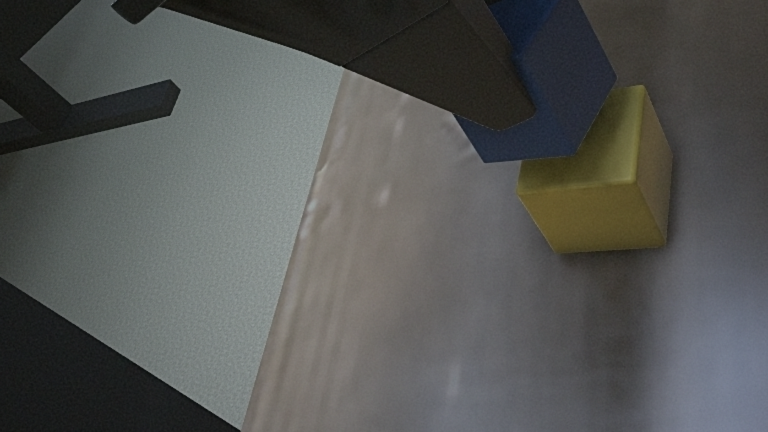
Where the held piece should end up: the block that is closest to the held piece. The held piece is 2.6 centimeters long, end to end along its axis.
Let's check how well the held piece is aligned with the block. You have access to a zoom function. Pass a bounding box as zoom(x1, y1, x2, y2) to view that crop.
zoom(390, 0, 700, 310)
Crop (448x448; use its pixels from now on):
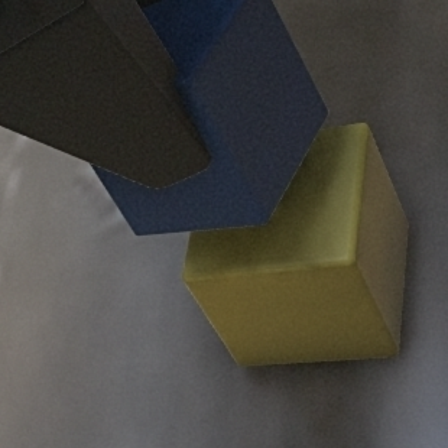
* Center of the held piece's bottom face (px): [232, 176]
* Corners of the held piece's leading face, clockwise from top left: [201, 132], [332, 112], [268, 227], [134, 238]
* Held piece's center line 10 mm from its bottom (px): [203, 125]
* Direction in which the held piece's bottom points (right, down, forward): [0.52, 0.70, 0.48]
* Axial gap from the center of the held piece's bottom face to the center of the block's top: 8 mm
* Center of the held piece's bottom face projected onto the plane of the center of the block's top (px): [248, 207]

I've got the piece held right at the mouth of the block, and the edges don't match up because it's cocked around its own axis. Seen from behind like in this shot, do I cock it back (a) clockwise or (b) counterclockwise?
b

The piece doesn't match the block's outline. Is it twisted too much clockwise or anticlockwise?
clockwise

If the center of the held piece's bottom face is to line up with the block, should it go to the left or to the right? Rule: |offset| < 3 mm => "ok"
Right

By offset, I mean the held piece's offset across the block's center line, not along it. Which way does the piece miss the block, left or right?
left

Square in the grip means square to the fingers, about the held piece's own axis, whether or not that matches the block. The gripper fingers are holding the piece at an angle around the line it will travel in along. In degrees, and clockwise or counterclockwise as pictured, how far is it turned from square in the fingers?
13 degrees, clockwise

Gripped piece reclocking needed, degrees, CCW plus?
+13°

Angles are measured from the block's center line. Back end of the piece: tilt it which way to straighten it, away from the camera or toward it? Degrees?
Toward the camera, 15°

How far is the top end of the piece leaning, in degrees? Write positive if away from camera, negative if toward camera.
+15°

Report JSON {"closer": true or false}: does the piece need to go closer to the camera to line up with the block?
{"closer": true}
